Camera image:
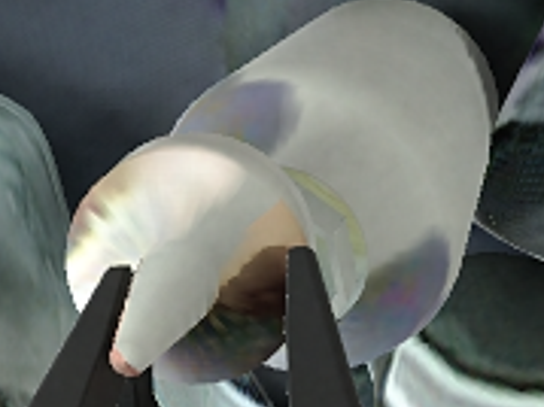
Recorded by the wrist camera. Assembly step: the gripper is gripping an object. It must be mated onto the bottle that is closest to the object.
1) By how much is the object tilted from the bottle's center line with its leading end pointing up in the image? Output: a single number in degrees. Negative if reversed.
-2
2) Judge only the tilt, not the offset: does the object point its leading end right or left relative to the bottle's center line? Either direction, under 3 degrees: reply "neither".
Left
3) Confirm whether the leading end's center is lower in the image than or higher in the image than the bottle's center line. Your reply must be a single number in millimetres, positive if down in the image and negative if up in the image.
-12.3
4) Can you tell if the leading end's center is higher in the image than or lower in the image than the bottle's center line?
Higher
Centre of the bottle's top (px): [260, 277]
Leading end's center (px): [202, 241]
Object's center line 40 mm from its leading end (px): [130, 355]
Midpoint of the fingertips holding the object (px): [216, 278]
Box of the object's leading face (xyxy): [93, 130, 316, 346]
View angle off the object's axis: 24 degrees
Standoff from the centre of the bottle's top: 15.1 mm
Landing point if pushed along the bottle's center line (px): [231, 209]
